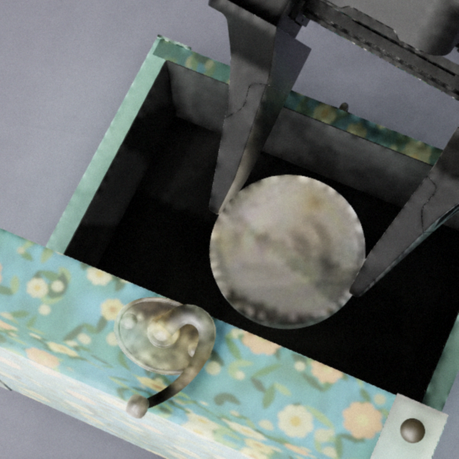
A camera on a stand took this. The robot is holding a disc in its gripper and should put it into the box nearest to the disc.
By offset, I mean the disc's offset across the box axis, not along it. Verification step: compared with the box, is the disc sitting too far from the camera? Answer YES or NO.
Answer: NO

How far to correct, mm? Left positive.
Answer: 3.7 mm

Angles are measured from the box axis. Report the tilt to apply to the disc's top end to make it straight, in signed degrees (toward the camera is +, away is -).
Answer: -5°

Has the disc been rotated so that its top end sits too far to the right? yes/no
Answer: no

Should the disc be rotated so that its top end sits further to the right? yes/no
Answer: yes
